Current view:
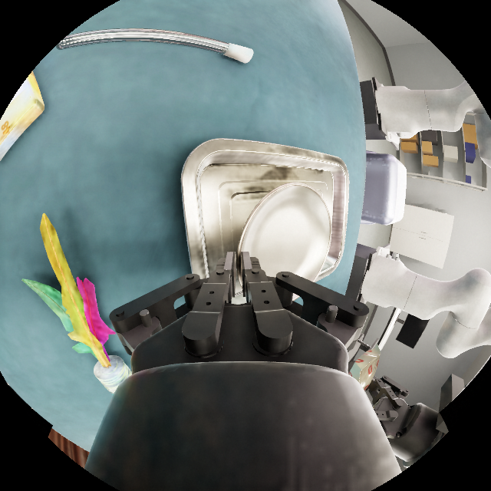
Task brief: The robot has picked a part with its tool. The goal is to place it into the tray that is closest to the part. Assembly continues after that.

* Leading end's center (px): (285, 245)
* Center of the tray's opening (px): (297, 227)
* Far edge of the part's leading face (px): (310, 252)
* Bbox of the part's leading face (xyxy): [248, 202, 313, 285]
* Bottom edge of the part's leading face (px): (271, 285)
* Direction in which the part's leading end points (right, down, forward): [-0.52, -0.27, 0.81]
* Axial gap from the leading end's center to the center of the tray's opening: 4 mm
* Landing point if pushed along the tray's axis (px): (283, 244)
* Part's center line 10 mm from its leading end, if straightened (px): (292, 248)

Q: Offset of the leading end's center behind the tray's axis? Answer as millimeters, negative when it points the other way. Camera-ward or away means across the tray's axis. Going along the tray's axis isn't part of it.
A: -14

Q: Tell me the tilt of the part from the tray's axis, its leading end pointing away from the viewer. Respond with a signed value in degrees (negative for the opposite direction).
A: +0.5
